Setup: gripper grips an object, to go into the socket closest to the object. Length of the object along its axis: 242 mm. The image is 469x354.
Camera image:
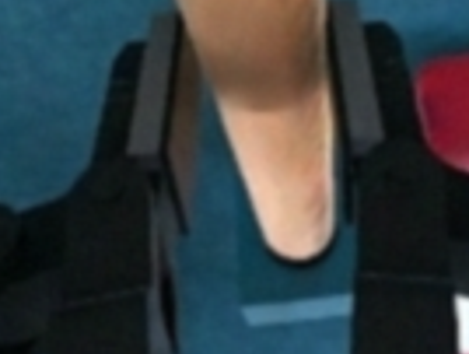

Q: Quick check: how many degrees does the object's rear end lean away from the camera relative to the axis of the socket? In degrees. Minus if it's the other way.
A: -8

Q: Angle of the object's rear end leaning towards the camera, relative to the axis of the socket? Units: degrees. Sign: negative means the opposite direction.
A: 8

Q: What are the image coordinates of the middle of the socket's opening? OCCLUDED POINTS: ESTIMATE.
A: (299, 229)

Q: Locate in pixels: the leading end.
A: (297, 221)

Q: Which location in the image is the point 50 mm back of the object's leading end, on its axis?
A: (289, 182)

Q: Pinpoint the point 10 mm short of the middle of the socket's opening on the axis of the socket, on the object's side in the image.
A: (296, 219)

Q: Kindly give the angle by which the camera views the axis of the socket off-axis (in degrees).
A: 21°

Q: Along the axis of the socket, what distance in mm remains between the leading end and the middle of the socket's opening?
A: Unclear from this far: probably 2 to 33 mm. A closer look would settle it.

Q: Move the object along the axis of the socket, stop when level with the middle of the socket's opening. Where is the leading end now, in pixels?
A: (301, 237)
